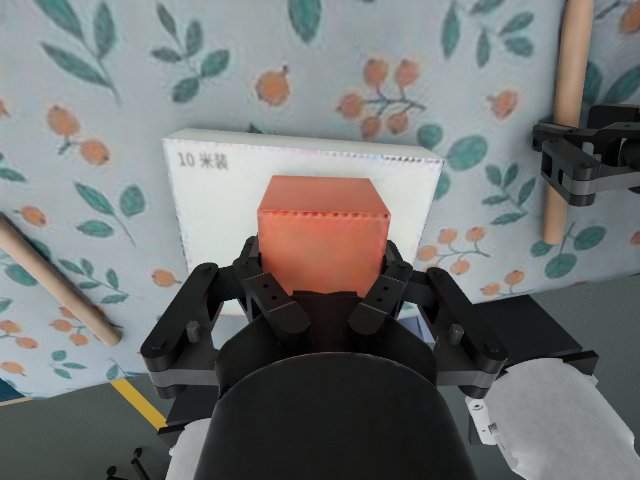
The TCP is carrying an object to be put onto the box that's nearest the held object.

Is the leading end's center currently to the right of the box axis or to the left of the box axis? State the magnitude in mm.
Right, 15 mm

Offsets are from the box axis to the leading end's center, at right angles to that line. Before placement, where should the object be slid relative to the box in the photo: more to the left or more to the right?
It should be slid more to the left.

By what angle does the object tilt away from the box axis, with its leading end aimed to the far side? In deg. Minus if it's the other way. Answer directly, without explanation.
0

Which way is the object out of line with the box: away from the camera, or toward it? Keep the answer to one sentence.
It is out of line toward the camera.

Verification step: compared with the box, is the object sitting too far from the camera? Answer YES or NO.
NO

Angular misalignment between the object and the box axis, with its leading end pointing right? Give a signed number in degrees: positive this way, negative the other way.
0

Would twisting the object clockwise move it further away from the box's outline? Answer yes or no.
No

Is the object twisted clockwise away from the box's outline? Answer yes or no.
No

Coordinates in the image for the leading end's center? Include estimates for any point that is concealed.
(319,217)

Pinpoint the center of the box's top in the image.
(301,248)

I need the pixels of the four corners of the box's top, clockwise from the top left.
(159,137), (445,159), (396,323), (194,316)

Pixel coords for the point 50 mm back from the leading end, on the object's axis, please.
(321,250)

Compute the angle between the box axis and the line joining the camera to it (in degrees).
31 degrees

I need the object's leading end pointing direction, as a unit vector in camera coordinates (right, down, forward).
[-0.03, -0.49, 0.87]

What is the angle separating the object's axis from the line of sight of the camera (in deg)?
25 degrees

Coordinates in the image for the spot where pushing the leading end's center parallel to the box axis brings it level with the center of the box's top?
(319,217)
